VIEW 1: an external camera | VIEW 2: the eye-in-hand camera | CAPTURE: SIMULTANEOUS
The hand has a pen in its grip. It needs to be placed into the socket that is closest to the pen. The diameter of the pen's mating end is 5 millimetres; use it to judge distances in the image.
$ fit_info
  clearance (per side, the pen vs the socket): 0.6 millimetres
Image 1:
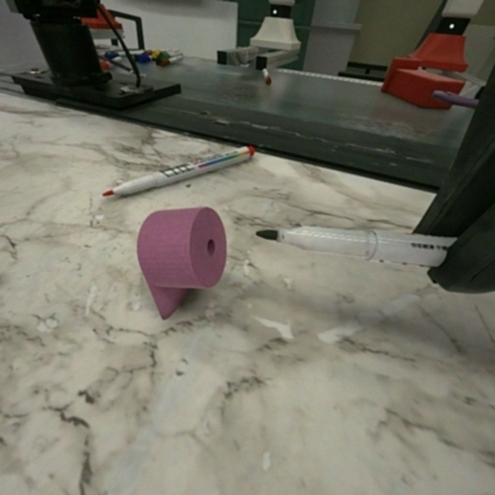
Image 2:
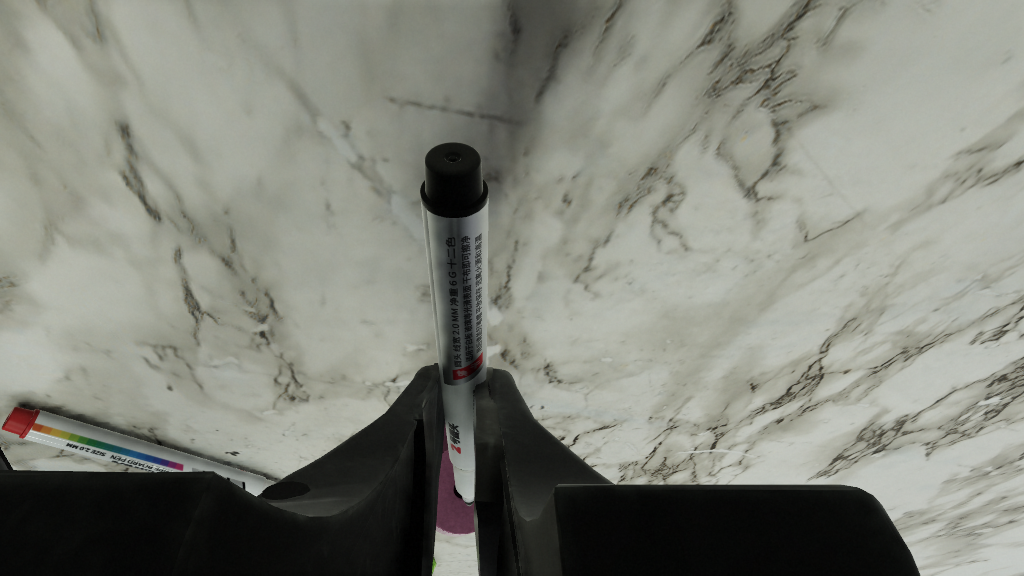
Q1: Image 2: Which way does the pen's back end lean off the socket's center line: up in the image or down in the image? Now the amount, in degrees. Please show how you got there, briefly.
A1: Leading end at [469, 504]
50 mm back along its center line: [465, 429]
If it were straight, that would be at [492, 487]
The difference has a component of 58.2 px up in the image
At about 3.99 px/mm, that's 58.2 / 3.99 = 14.6 mm
Its back end leans asin(14.6 / 50) = 17° that way, so its leading end points down in the image
So: 17 degrees up
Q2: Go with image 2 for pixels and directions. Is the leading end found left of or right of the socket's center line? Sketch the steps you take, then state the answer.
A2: Leading end at [469, 504], socket at [462, 489]
Gap along the axis ≈ 18.4 mm
Pushed straight in, it lands at [463, 508]
Its miss has a component of 2.0 px right
Scale that way ≈ 2.8 px/mm
Offset = 2.0 / 2.8 = 0.7 mm
So: right
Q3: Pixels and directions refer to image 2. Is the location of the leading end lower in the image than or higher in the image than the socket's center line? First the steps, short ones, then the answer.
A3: Leading end at [469, 504], socket at [462, 489]
Gap along the axis ≈ 18.4 mm
Pushed straight in, it lands at [463, 508]
Its miss has a component of 19.4 px down in the image
Scale that way ≈ 2.97 px/mm
Offset = 19.4 / 2.97 = 6.5 mm
So: lower
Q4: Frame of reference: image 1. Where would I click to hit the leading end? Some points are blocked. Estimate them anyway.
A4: [255, 233]
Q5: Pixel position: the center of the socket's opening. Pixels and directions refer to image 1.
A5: [211, 247]
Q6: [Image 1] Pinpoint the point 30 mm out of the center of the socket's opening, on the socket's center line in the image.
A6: [293, 246]
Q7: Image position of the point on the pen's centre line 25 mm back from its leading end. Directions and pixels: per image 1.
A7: [332, 241]
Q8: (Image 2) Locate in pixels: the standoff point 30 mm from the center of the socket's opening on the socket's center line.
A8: [472, 479]
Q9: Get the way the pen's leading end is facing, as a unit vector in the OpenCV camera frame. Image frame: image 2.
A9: [-0.03, 0.66, 0.75]
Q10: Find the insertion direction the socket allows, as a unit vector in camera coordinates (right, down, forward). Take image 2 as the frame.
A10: [-0.18, 0.41, 0.89]
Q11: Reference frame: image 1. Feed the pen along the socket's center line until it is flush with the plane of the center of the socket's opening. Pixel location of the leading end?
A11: [204, 235]
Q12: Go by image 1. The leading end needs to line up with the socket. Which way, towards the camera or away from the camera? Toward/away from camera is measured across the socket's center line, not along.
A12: away
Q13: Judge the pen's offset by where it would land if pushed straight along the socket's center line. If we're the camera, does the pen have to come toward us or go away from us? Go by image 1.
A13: away from us
